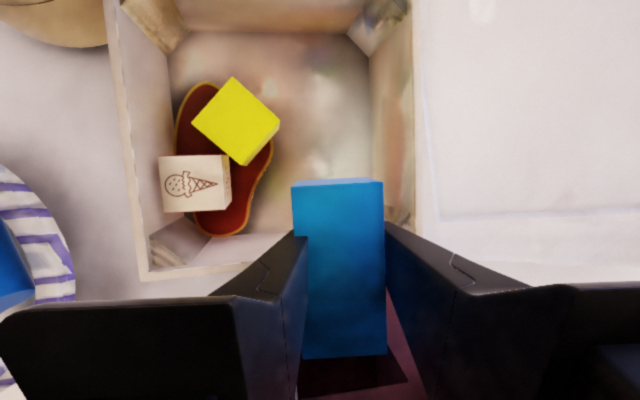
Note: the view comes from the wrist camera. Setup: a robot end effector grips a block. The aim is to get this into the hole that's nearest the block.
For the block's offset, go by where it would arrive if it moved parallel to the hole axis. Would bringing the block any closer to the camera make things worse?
No
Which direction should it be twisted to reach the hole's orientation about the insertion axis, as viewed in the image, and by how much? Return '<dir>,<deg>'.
counterclockwise,5.9
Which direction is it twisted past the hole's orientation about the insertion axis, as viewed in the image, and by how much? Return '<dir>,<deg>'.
clockwise,5.9
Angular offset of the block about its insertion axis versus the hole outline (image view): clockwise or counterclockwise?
clockwise
